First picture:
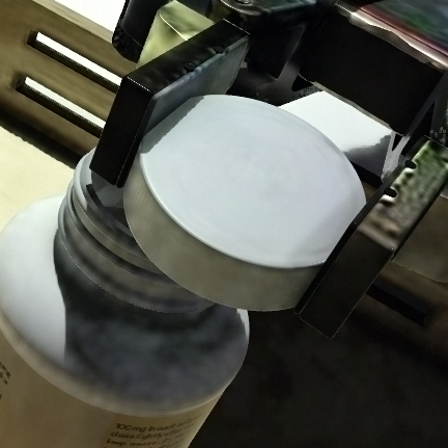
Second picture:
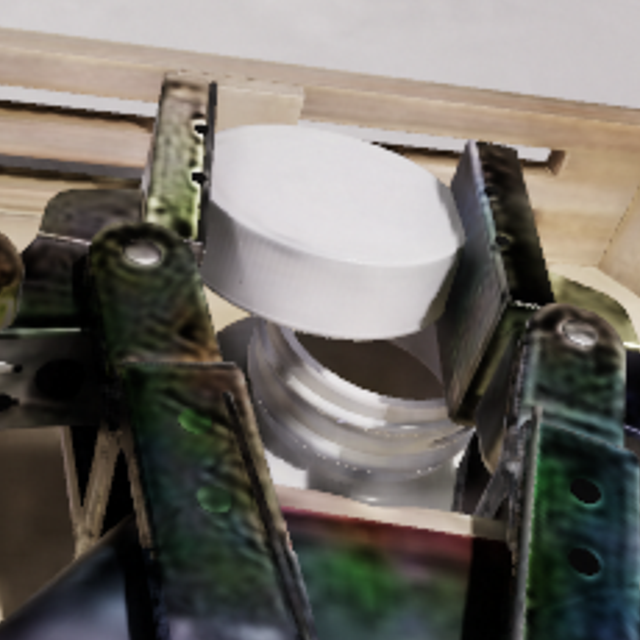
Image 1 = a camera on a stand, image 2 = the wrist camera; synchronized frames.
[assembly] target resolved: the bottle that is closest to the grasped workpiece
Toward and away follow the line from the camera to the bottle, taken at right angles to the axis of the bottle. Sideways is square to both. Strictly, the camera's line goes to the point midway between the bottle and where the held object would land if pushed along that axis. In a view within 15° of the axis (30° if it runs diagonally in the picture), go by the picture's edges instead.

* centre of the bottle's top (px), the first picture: [168, 195]
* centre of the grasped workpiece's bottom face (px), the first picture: [232, 217]
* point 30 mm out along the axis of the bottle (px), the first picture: [233, 64]
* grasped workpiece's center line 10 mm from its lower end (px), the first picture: [250, 179]
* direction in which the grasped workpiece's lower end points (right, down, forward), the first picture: [-0.17, 0.69, 0.70]
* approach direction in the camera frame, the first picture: [-0.29, 0.77, 0.57]
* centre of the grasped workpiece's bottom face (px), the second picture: [312, 260]
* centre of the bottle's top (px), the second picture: [389, 317]
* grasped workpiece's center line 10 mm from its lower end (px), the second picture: [329, 198]
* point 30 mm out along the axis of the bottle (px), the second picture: [454, 152]
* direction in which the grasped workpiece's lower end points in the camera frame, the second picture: [-0.24, 0.83, 0.50]
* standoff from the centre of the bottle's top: 5.9 mm
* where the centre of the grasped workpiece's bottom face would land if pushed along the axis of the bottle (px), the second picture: [302, 290]
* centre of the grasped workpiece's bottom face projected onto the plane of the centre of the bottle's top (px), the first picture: [218, 240]
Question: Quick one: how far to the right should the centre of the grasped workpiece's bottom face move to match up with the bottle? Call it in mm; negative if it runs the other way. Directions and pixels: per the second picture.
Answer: 13.1
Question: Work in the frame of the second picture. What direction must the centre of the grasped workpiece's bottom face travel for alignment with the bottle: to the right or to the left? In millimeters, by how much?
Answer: right, 13.1 mm
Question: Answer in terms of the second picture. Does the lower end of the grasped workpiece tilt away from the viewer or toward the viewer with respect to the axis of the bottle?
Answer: toward
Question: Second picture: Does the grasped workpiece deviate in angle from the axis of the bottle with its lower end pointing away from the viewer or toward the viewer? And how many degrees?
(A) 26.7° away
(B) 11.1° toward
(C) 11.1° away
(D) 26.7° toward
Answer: B
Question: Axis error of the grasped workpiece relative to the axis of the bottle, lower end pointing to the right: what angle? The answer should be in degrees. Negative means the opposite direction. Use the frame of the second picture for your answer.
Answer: 2.7
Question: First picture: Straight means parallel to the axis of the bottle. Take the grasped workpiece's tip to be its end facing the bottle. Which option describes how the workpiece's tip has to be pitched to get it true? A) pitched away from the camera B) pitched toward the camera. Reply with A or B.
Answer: B
